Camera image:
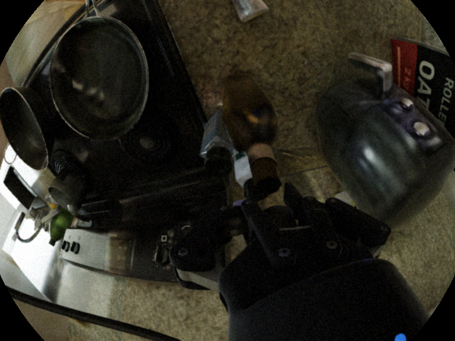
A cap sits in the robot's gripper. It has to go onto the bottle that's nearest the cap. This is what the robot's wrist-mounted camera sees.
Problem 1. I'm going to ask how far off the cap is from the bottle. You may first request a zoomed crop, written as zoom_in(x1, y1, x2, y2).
zoom_in(220, 140, 320, 240)
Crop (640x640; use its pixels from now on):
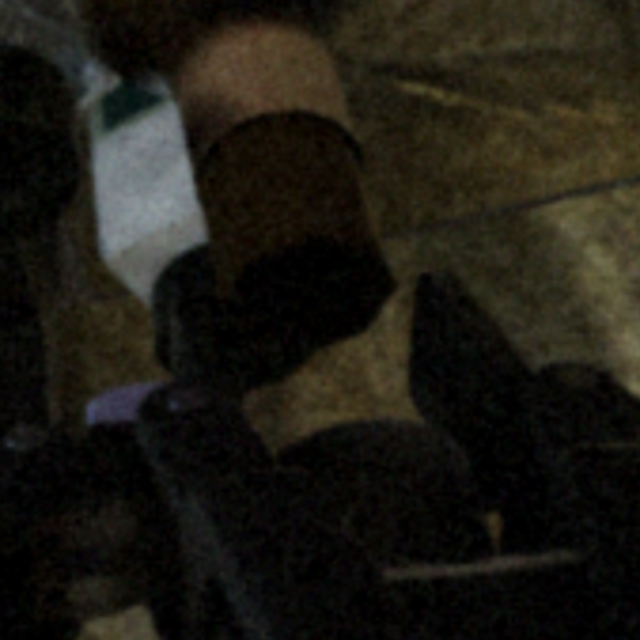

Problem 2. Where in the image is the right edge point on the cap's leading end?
(467, 460)

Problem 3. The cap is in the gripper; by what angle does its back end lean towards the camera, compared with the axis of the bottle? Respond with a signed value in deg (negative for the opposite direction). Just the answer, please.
6

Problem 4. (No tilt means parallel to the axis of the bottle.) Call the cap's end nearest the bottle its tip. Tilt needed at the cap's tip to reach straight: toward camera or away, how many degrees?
Toward, 6°

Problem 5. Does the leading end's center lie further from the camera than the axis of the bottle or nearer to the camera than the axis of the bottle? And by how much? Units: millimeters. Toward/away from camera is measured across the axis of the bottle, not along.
Further, 10.3 mm

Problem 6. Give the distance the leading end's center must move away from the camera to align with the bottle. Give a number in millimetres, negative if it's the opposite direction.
-10.3

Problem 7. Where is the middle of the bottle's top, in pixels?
(309, 298)

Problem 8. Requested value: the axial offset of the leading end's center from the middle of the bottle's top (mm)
25.7 mm

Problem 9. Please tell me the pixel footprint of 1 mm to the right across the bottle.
7.1

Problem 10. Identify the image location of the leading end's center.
(356, 488)

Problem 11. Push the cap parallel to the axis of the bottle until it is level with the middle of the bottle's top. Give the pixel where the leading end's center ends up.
(322, 341)

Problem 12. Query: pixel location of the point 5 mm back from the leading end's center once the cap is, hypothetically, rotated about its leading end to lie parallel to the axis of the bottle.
(363, 520)

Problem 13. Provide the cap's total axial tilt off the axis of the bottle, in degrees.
6°
